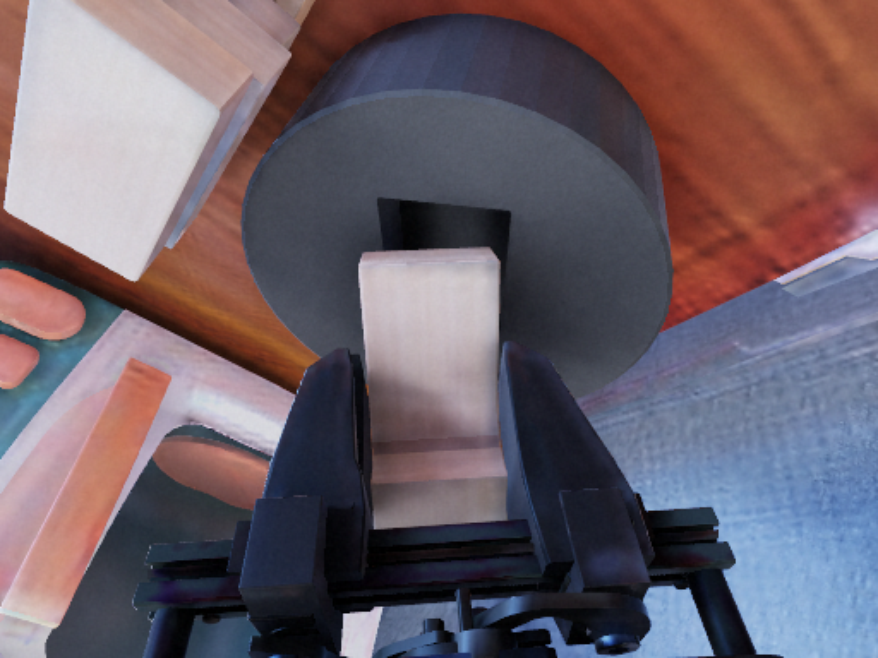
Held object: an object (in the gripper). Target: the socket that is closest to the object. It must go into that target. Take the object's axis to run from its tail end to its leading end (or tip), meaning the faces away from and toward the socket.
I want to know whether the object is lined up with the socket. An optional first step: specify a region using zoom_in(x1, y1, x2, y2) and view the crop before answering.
zoom_in(260, 60, 670, 470)
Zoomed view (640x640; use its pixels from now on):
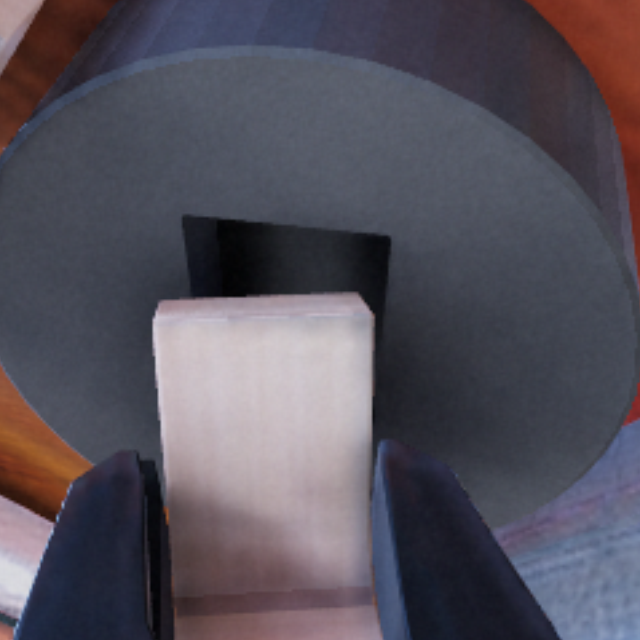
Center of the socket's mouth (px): [287, 373]
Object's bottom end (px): [265, 479]
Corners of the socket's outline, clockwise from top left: [180, 214], [391, 235], [367, 491], [214, 468]
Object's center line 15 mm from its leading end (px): [271, 523]
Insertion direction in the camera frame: [0.19, -0.75, 0.64]
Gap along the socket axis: 19 mm
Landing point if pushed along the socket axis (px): [287, 394]
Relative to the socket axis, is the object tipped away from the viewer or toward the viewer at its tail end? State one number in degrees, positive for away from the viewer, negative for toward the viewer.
-31
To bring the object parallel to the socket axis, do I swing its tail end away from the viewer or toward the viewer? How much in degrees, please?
Away, 31°
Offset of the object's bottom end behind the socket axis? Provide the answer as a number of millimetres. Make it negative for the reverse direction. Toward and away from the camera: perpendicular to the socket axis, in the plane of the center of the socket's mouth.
5
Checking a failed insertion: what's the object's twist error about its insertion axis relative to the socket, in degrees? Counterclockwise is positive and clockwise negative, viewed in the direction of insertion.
2°
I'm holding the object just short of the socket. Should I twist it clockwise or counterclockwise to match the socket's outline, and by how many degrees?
Clockwise, 2 degrees.
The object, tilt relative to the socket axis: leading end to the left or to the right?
Left
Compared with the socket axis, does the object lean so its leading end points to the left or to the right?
Left
